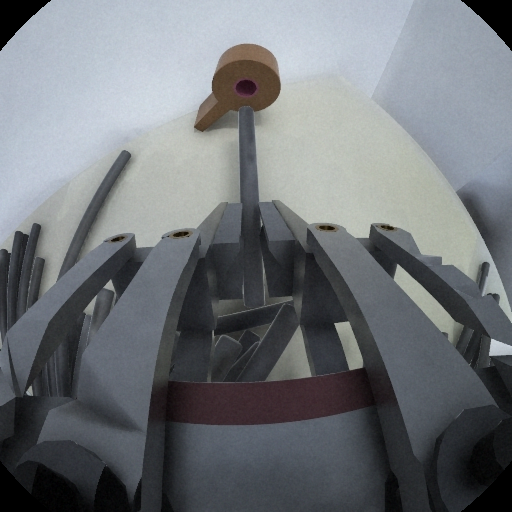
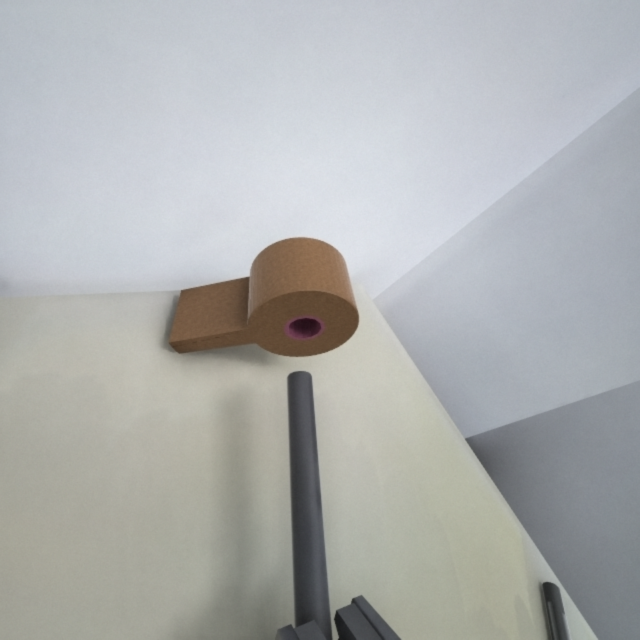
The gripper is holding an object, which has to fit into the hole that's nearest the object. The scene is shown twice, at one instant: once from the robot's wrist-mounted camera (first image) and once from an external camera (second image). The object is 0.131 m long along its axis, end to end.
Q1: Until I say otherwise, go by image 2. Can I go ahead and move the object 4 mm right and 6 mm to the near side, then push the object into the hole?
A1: No. Swing the object's back end 7.4 degrees to the near side, pivoting on its leading end. Then make that move, and push it straight in.
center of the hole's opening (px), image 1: (246, 88)
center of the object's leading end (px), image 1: (245, 110)
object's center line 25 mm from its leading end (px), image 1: (246, 135)
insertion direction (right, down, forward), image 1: [0.01, -0.96, 0.27]
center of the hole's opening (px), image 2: (304, 328)
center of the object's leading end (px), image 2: (299, 374)
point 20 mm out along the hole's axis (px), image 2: (308, 366)
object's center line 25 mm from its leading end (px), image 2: (302, 434)
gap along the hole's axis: 20 mm
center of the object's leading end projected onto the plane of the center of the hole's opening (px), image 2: (296, 336)
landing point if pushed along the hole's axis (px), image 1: (246, 95)
